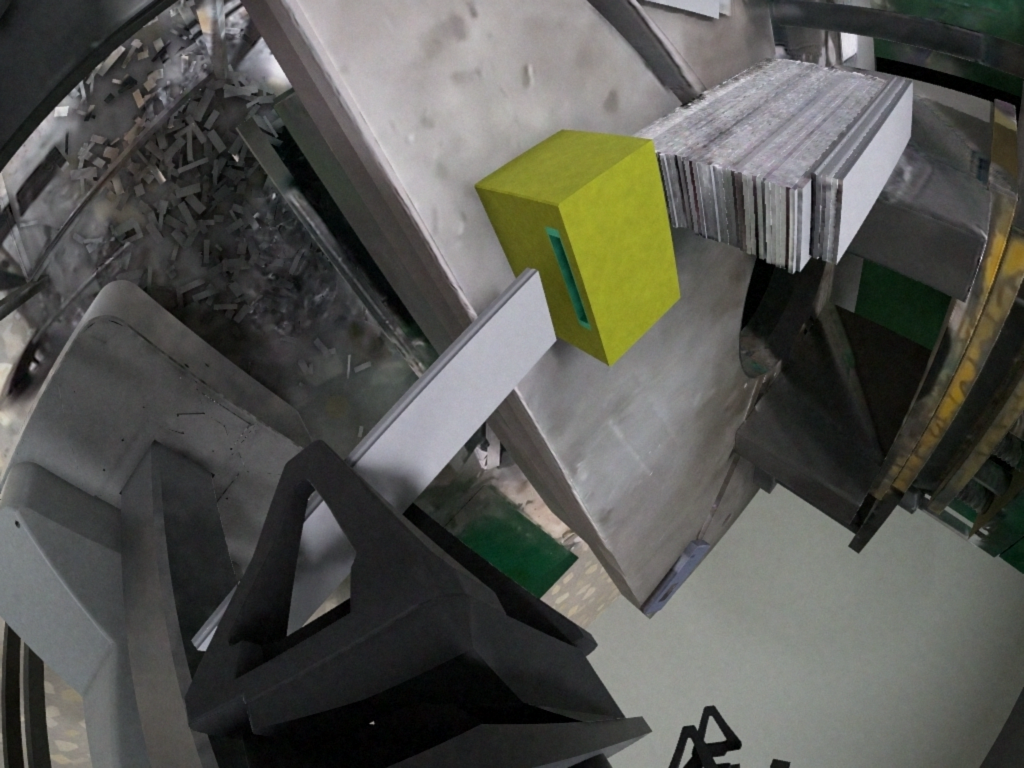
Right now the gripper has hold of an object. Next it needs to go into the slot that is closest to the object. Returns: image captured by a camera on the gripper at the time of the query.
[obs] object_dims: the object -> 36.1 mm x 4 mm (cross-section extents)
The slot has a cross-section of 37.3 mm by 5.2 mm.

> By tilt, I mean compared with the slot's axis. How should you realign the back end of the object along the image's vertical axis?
Tilt it up
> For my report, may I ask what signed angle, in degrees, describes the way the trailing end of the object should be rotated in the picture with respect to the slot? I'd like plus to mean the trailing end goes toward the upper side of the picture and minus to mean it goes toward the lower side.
+6°
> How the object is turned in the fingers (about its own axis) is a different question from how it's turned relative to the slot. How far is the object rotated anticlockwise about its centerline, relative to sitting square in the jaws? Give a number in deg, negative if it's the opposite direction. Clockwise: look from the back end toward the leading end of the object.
-14
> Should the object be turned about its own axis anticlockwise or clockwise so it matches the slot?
Anticlockwise
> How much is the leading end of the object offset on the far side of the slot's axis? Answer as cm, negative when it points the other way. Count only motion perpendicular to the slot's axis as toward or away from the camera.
0.43
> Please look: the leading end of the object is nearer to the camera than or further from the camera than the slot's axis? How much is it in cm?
Further, 0.43 cm
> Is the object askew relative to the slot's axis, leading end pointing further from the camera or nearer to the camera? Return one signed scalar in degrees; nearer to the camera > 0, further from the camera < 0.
-3
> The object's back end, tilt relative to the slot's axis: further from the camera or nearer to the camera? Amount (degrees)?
Nearer, 3°
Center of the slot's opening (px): (570, 281)
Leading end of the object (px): (543, 306)
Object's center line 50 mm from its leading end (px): (440, 418)
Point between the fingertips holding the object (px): (348, 481)
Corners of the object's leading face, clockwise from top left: (528, 266), (538, 270), (556, 340), (548, 335)
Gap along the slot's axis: 1.12 cm
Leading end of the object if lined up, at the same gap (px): (546, 301)
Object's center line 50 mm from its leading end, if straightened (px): (427, 406)
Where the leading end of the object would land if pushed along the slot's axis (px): (566, 286)
